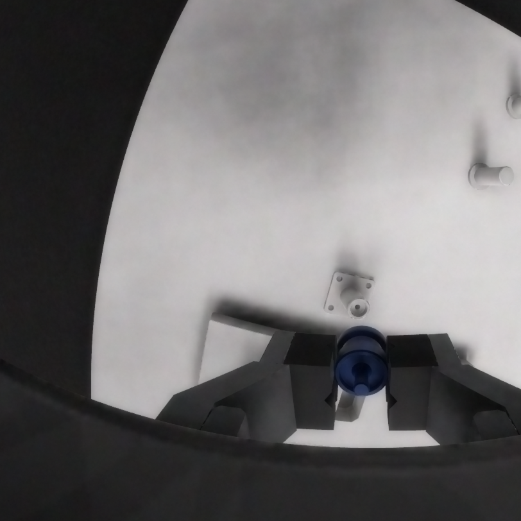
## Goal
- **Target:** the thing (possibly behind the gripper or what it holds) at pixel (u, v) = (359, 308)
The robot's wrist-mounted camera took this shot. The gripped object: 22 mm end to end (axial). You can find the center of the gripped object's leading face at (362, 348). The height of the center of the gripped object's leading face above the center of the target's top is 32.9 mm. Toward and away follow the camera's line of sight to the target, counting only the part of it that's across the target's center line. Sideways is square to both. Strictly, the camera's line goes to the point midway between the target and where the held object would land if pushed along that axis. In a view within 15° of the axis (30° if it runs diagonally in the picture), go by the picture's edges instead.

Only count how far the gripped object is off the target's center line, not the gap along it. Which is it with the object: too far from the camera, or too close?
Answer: Too close to the camera, 3.8 mm.
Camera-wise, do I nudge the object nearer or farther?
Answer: farther
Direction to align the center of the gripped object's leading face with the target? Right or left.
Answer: Right
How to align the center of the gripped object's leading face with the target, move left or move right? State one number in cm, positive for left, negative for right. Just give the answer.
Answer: -0.61
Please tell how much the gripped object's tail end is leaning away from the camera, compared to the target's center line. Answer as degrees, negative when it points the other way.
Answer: -8.7
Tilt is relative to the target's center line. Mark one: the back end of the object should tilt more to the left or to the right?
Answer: right
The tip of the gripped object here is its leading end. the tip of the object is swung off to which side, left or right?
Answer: right
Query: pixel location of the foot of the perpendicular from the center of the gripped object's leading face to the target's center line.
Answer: (387, 346)
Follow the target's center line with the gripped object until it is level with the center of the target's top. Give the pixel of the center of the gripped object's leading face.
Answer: (339, 309)
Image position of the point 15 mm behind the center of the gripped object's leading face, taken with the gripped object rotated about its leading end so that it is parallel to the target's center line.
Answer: (378, 374)
